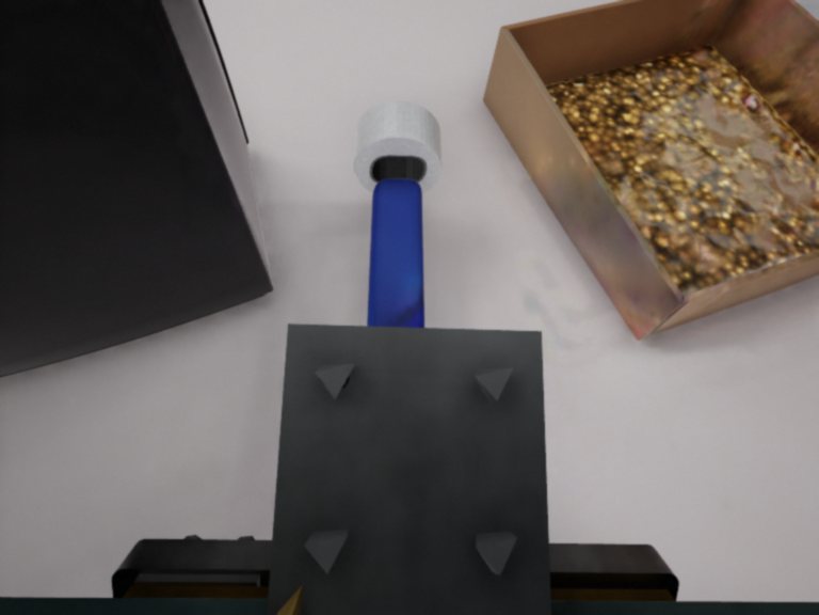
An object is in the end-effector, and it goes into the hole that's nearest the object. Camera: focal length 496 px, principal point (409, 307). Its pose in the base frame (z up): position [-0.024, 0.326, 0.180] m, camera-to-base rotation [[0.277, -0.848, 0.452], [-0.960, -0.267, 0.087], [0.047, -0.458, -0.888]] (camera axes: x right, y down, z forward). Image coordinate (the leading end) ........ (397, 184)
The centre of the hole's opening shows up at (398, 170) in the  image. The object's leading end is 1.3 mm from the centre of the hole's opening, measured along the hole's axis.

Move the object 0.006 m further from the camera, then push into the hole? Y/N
No. That move goes the wrong way. Move the object 0.006 m nearer to the camera. Then slide it straight in.
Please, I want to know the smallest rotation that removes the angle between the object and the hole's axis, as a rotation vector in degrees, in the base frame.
[0, -1, 0]
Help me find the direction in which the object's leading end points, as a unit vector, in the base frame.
[0.96, 0.28, -0.02]
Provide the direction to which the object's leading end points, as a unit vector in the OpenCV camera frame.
[0.00, -0.88, 0.48]
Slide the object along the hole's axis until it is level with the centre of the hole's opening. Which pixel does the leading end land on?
(397, 182)
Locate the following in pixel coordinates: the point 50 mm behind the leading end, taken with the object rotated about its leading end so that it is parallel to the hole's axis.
(396, 298)
